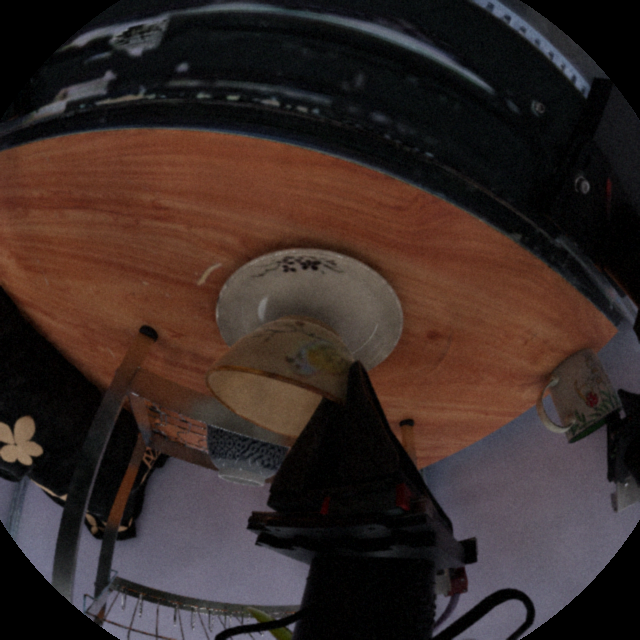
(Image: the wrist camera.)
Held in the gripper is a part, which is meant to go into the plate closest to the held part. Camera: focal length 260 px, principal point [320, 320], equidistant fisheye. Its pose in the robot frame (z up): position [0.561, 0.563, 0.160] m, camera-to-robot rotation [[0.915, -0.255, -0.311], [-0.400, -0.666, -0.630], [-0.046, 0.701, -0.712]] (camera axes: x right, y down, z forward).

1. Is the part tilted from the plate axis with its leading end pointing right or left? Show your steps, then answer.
Leading end at [306, 340]
50 mm back along its center line: [288, 397]
If it were straight, that would be at [300, 396]
The difference has a component of 12.8 px left
At about 1.49 px/mm, that's 12.8 / 1.49 = 8.6 mm
Its tail end leans asin(8.6 / 50) = 10° that way, so its leading end points right
Final answer: right

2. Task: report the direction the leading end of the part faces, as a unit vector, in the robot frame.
[0.19, -0.01, -0.98]

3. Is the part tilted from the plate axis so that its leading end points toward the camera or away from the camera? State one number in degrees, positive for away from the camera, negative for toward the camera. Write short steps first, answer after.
Leading end at [306, 340]
50 mm back along its center line: [288, 397]
If it were straight, that would be at [300, 396]
The difference has a component of 3.0 px away from the camera
At about 0.69 px/mm, that's 3.0 / 0.69 = 4.3 mm
Its tail end leans asin(4.3 / 50) = 5° that way, so its leading end points toward the camera
Final answer: -5

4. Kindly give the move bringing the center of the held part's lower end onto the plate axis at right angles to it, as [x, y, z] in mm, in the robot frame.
[1.7, -0.5, 0.0]

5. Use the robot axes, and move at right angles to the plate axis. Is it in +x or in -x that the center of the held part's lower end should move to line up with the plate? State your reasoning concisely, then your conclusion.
Move right ≈ 1.7 mm, along [0.87, -0.49, 0.00]
Move away from the camera ≈ -0.4 mm, along [-0.49, -0.87, 0.00]
x: 1.7 × 0.87 + -0.4 × -0.49 = 1.7 mm
Final answer: +x

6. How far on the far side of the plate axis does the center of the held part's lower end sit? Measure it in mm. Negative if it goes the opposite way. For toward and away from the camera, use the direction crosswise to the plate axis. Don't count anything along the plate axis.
0.4

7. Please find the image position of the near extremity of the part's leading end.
[308, 315]

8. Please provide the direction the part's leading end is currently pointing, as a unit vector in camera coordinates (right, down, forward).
[0.23, -0.73, 0.64]

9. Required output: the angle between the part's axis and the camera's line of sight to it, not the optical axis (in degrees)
55 degrees

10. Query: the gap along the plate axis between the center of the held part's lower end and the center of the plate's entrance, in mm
7.6 mm

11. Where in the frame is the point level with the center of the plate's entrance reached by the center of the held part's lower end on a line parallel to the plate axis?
[307, 333]
